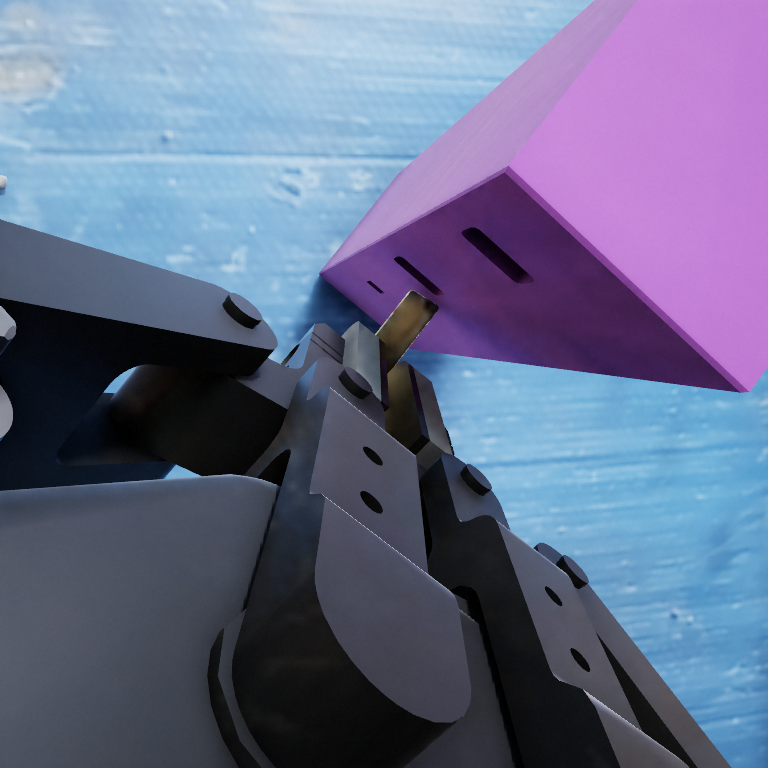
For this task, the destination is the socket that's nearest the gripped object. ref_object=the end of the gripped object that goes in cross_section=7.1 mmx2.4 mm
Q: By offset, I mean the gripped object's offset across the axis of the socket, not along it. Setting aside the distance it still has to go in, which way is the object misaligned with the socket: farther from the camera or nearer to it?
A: Farther
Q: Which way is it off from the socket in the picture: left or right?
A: Right
